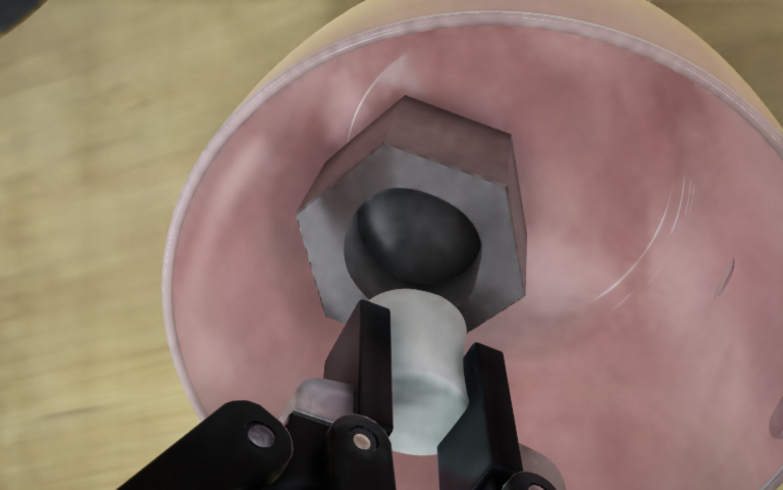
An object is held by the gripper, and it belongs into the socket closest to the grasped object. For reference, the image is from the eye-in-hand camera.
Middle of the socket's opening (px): (410, 255)
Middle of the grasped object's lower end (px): (407, 328)
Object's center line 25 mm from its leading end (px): (405, 406)
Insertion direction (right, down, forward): [0.15, -0.47, 0.87]
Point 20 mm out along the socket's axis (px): (398, 299)

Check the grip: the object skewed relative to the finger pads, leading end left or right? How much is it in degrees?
0°

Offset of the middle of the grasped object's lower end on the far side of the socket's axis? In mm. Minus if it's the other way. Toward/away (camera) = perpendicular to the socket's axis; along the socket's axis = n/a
16.2

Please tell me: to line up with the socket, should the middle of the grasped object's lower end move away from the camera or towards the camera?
Towards

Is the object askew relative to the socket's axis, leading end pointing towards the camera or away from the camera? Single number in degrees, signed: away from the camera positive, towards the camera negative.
-8

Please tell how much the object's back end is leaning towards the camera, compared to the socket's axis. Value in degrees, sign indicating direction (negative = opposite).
-8

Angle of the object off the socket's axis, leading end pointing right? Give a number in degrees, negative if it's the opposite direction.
-9

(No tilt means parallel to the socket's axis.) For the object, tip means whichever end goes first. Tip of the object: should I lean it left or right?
Right.
